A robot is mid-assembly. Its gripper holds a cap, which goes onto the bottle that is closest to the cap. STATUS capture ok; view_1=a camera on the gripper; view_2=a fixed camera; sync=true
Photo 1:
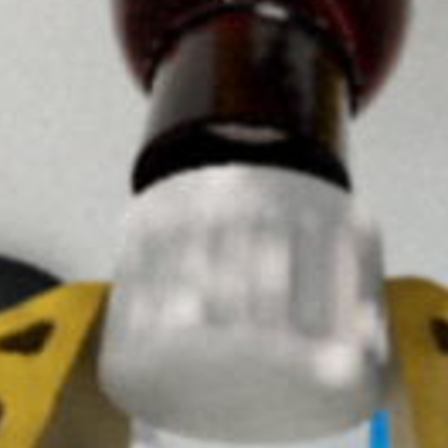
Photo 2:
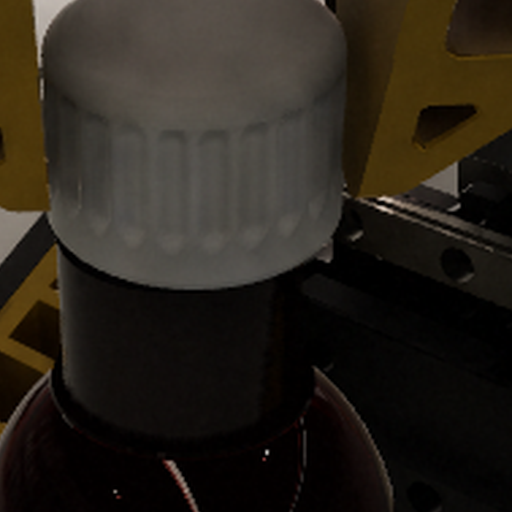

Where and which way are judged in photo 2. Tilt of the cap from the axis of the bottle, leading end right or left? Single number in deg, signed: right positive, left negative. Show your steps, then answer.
Leading end at (192, 201)
20 mm back along its center line: (192, 30)
If it were straight, that would be at (189, 21)
The difference has a component of 2.6 px right
At about 10.47 px/mm, that's 2.6 / 10.47 = 0.2 mm
Its rear end leans asin(0.2 / 20) = 1° that way, so its leading end points left
So: -1
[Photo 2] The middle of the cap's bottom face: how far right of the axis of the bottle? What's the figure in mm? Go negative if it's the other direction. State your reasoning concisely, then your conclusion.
Leading end at (192, 201), bottle at (178, 228)
Gap along the axis ≈ 4.8 mm
Pushed straight on, it lands at (193, 242)
Its miss has a component of 15.1 px right
Scale that way ≈ 9.72 px/mm
Offset = 15.1 / 9.72 = 1.6 mm
So: +1.6
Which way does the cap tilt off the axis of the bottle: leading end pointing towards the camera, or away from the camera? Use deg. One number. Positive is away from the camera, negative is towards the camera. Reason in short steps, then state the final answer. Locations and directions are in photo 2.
Leading end at (192, 201)
20 mm back along its center line: (192, 30)
If it were straight, that would be at (189, 21)
The difference has a component of 7.9 px towards the camera
At about 4.28 px/mm, that's 7.9 / 4.28 = 1.8 mm
Its rear end leans asin(1.8 / 20) = 5° that way, so its leading end points away from the camera
So: +5
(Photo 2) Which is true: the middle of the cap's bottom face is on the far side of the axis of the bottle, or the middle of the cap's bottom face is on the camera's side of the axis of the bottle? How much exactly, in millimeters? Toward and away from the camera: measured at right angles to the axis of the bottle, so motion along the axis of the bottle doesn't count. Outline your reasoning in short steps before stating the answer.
Photo 2: leading end at (192, 201), bottle at (178, 228)
Photo 1: leading end at (251, 244), bottle at (240, 195)
Let g be the gap along the axis, d the offset away from photo 2's camera, and s the offset to the right in photo 2
s ≈ 1.6 mm
In photo 2 it looks 2.6 mm out along the axis: 0.86 g + 0.5 d = 2.6
In photo 1 it looks 5.6 mm out along the axis: 0.75 g - 0.66 d - 0.05 s = 5.6
Solving: g = 4.8 mm, d = -3.1 mm
So: 3.1 mm to the camera's side
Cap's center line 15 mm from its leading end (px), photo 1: (244, 363)
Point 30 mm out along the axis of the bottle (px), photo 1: (217, 433)
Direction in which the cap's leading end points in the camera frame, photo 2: [0.07, 0.83, 0.56]
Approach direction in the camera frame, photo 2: [0.08, 0.88, 0.48]
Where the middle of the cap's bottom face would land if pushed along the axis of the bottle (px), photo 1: (254, 212)
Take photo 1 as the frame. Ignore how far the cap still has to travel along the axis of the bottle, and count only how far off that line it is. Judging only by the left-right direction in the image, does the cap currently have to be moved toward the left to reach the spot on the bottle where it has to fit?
Yes
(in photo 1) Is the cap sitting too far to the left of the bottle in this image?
No
